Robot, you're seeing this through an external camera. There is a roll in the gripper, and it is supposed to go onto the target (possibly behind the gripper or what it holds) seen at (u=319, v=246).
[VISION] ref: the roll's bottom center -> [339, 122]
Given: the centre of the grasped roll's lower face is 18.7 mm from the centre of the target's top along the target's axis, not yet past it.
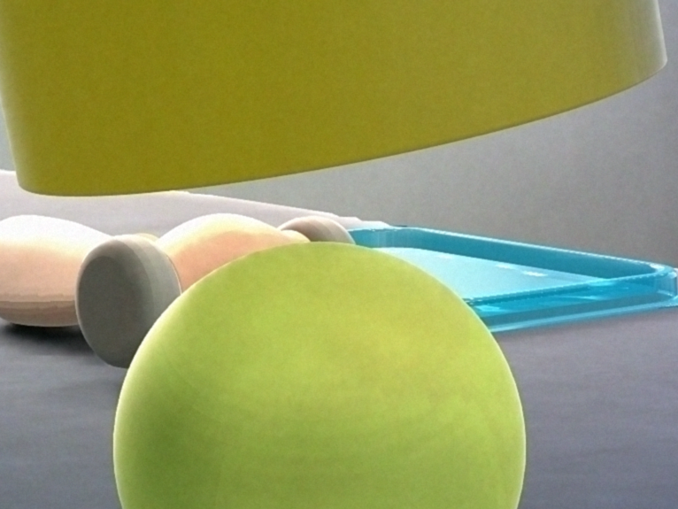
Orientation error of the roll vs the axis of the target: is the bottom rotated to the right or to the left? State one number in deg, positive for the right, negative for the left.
10.9
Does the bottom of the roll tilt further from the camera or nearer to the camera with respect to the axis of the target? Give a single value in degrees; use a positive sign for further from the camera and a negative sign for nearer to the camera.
1.7
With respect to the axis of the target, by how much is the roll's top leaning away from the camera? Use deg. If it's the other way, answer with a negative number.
-1.7
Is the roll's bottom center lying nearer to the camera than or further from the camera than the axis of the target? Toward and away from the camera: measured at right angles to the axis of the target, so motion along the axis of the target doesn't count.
further
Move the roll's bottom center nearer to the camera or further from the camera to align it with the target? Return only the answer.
nearer
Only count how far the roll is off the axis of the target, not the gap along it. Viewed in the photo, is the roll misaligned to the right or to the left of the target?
Right
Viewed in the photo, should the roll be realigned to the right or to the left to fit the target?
Left
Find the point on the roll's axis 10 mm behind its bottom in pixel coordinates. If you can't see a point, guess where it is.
[327, 59]
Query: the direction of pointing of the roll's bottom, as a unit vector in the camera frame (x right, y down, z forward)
[0.19, 0.96, 0.19]
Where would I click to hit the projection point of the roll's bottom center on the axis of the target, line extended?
[319, 125]
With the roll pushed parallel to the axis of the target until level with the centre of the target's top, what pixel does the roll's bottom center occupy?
[338, 240]
